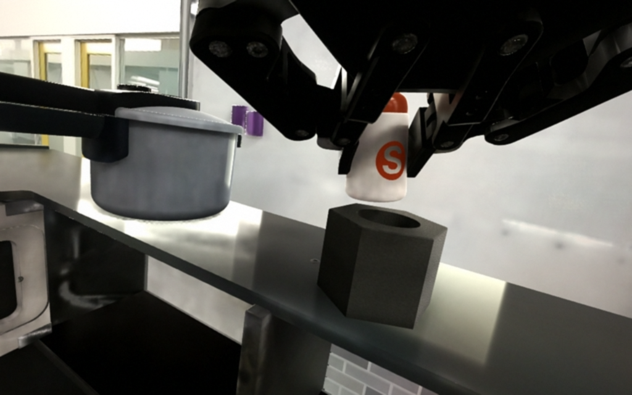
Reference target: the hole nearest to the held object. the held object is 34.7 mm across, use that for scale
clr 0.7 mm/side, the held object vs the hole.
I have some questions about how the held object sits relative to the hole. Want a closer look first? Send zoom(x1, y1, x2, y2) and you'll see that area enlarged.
zoom(300, 100, 460, 260)
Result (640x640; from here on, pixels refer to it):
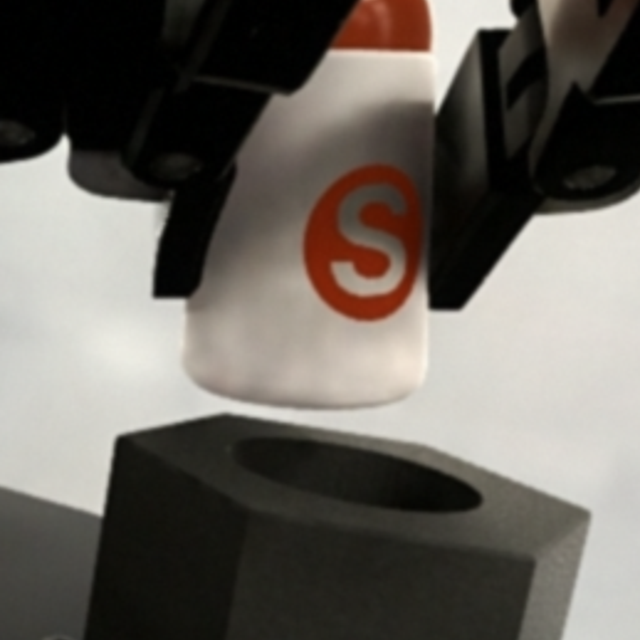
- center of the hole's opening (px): x=352, y=471
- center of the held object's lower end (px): x=299, y=384
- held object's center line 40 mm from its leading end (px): x=317, y=100
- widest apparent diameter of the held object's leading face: 233 px
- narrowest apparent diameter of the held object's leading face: 55 px
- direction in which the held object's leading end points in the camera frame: [-0.01, 0.97, 0.25]
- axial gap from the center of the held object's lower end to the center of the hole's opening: 10.7 mm
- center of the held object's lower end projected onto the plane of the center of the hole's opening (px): x=285, y=455
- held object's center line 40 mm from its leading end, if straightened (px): x=352, y=103
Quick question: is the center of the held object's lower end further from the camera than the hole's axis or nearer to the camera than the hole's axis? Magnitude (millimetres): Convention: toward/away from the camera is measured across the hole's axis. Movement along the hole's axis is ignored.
further, 1.8 mm
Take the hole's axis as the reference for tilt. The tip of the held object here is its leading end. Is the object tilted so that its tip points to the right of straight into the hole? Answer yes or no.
yes
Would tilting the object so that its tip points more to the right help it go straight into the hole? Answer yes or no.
no
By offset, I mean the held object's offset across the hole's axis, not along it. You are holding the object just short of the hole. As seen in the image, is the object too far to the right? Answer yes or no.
No
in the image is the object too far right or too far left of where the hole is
too far left
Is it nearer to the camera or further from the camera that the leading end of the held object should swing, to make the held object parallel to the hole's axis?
nearer
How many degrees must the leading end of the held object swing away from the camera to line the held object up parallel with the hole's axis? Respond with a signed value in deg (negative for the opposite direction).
-5
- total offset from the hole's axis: 9.8 mm
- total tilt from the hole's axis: 8 degrees
